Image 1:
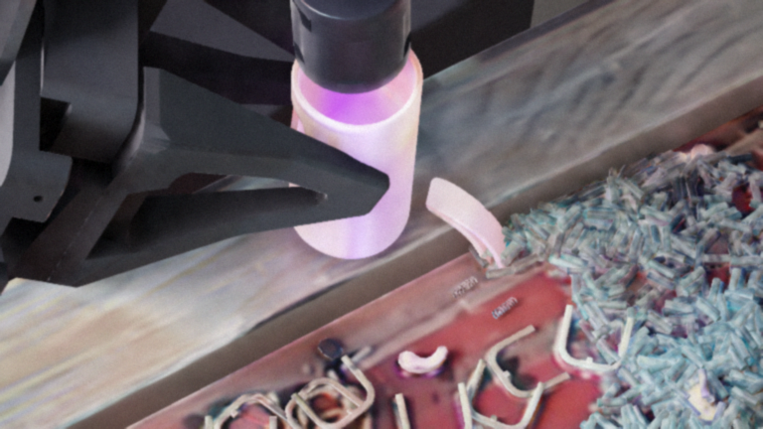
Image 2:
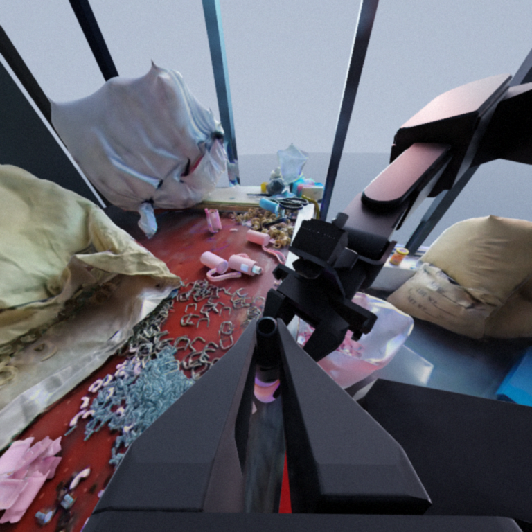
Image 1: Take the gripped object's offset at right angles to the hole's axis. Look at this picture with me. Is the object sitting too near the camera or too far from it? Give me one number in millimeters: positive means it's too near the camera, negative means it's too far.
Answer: -2.1 mm

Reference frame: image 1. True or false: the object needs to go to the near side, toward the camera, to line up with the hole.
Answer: True

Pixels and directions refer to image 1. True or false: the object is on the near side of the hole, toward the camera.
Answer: False

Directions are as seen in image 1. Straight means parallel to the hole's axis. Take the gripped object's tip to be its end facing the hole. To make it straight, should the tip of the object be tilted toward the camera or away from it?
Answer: The tip should be tilted 3° toward the camera.

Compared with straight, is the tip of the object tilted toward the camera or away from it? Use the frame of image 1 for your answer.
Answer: The tip is tilted 3° away from the camera.

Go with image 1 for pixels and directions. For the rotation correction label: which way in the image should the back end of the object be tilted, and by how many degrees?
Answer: Right, 3°

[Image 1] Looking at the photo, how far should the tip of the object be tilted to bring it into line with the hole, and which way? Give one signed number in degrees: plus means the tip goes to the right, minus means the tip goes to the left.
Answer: -3°

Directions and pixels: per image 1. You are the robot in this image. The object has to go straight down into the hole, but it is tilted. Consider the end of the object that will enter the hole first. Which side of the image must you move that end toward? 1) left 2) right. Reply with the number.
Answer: 1

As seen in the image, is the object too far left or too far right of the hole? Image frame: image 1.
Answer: Too far left

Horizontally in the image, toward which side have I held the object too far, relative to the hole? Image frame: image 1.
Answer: The left.
